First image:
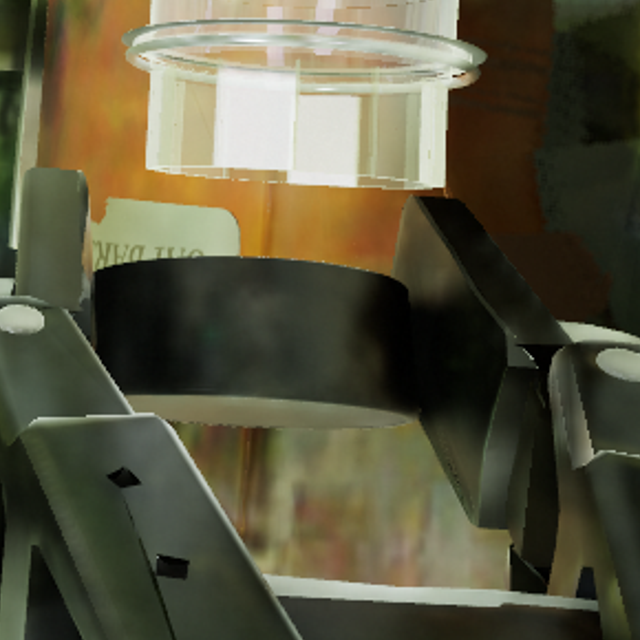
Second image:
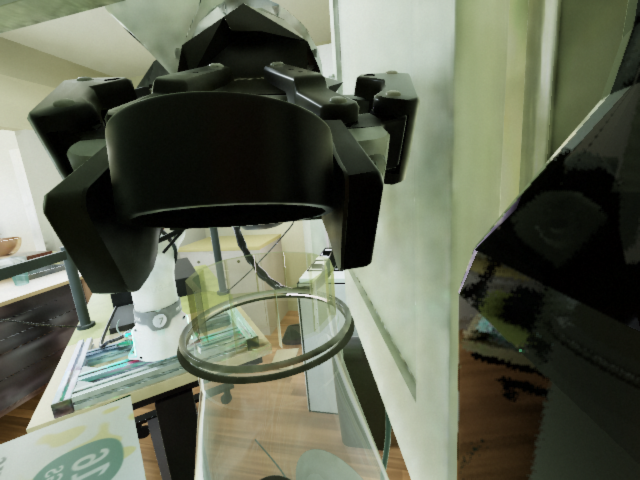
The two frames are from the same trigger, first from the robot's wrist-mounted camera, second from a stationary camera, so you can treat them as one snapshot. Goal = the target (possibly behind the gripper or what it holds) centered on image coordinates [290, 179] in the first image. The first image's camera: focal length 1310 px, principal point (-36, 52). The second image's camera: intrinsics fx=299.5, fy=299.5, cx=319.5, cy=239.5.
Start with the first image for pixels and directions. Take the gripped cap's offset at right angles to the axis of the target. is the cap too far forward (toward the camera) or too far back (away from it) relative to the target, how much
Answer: too far back, 9 mm
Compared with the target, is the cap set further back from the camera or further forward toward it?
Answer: Further back
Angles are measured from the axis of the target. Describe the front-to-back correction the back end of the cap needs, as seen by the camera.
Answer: Leaning away from the camera
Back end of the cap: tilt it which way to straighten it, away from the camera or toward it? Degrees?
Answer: Away from the camera, 11°
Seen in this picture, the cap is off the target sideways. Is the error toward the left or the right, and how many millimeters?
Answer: Toward the left, 5 mm
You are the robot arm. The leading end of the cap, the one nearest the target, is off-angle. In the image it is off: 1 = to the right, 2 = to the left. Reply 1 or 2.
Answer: 2
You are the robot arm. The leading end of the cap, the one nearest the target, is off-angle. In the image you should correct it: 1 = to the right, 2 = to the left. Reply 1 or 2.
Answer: 1
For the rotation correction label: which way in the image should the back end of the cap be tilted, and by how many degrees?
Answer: Left, 4°
